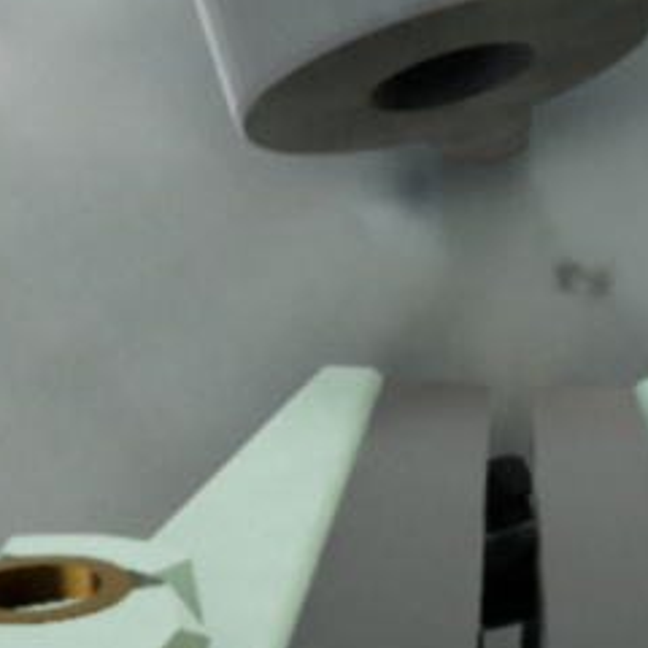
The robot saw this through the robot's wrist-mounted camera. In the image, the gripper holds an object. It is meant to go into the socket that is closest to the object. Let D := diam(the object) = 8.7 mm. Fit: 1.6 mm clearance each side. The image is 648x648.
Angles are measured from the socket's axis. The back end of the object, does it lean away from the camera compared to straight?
No
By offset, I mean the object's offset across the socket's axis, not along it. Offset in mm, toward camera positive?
-1.7 mm
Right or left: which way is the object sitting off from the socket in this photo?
left
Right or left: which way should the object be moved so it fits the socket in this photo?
right
